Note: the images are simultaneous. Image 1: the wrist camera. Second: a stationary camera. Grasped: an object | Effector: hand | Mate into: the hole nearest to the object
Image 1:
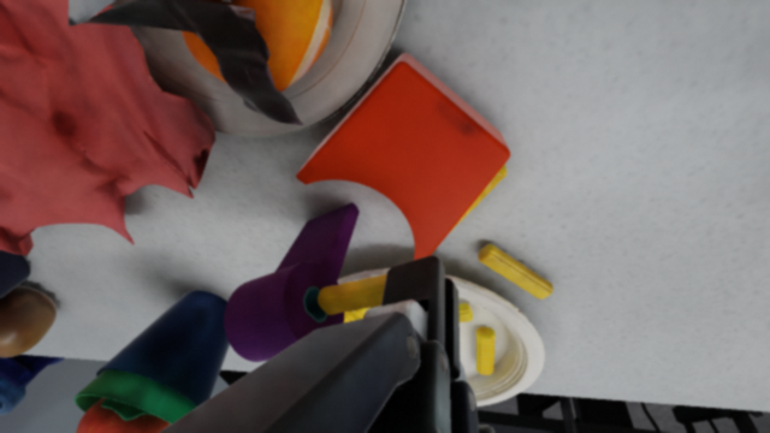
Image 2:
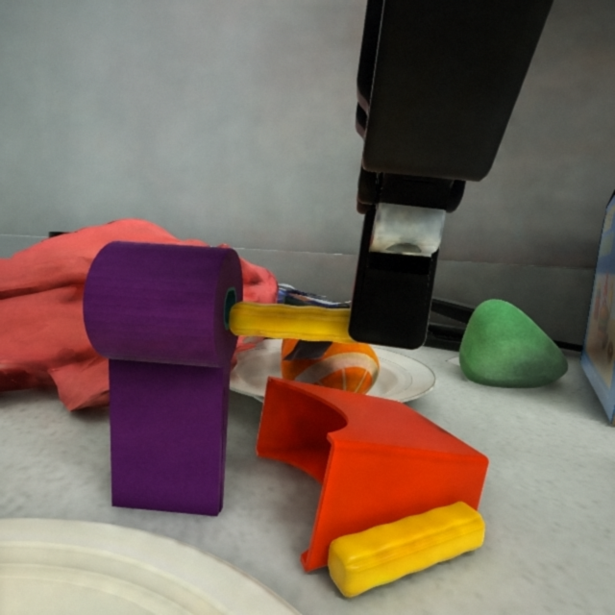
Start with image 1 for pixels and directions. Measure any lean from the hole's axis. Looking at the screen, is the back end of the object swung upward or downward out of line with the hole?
downward

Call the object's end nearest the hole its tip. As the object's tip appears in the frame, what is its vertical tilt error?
Tip tilted up

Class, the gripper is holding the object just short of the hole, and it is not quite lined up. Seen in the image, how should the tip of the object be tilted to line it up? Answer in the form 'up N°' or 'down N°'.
down 3°

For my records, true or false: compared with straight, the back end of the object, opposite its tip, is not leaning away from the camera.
False

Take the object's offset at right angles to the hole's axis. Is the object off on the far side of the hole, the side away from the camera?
Yes

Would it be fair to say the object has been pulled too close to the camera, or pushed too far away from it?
pushed
